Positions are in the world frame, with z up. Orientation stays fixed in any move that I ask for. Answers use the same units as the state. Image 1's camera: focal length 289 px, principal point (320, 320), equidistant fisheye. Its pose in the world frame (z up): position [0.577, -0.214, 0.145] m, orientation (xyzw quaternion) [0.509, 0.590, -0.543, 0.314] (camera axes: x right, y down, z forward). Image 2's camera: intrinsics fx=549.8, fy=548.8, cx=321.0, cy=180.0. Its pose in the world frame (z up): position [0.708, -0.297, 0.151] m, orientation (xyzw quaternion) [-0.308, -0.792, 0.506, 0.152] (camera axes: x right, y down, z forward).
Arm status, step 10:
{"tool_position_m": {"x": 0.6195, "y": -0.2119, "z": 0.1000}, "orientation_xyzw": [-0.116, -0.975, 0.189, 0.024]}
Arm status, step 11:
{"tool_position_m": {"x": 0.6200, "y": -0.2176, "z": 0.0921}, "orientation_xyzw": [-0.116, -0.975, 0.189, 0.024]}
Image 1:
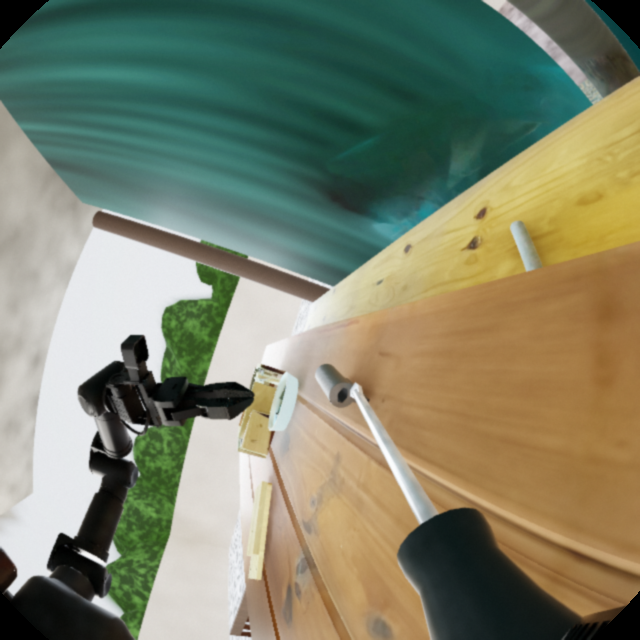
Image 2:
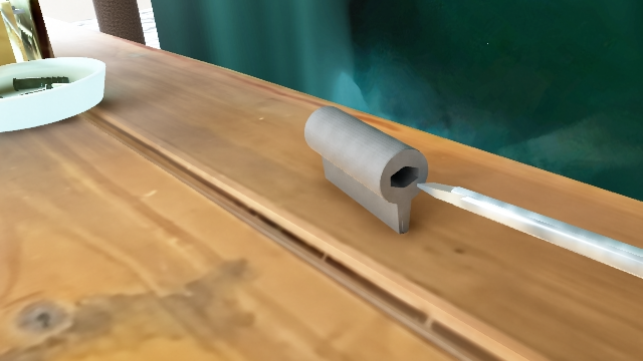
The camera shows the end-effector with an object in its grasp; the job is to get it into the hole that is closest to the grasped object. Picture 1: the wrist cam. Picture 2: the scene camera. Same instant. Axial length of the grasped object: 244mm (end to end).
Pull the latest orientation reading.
[-0.116, -0.975, 0.189, 0.024]
